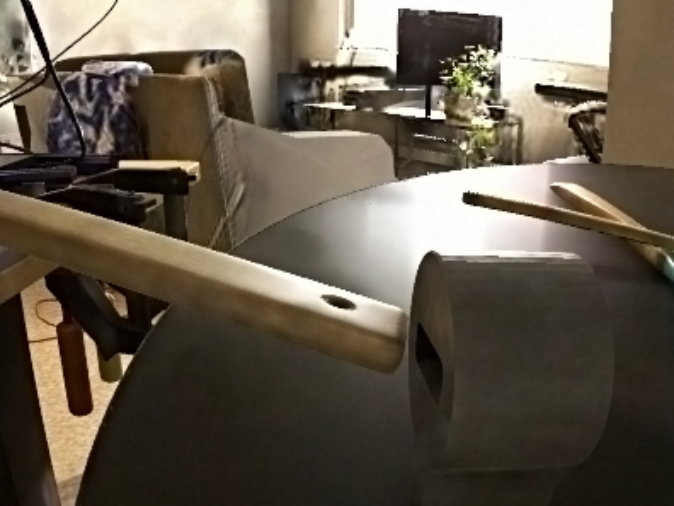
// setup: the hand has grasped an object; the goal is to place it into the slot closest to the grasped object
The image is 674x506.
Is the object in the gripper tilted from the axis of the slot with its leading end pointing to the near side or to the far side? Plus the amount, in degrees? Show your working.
If it were straight, the object would be seen about 80° from end-on
It's seen about 85° from end-on
Its back end leans 85 - 80 = 5° to the far side, so its leading end points to the near side
=> near side, 5°
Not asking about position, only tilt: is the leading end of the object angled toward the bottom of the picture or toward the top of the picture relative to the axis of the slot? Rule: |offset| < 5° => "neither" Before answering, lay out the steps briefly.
Leading end at [404, 343]
50 mm back along its center line: [185, 276]
If it were straight, that would be at [171, 343]
The difference has a component of 68.5 px toward the top of the picture
At about 4.6 px/mm, that's 68.5 / 4.6 = 14.9 mm
Its back end leans asin(14.9 / 50) = 17° that way, so its leading end points toward the bottom of the picture
=> down
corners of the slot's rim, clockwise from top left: [417, 317], [444, 365], [439, 411], [414, 357]
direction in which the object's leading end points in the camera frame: [0.95, 0.29, -0.11]
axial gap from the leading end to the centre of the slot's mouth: 4.9 mm
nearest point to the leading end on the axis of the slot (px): [405, 361]
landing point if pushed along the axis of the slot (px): [427, 343]
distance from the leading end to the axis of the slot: 4.0 mm
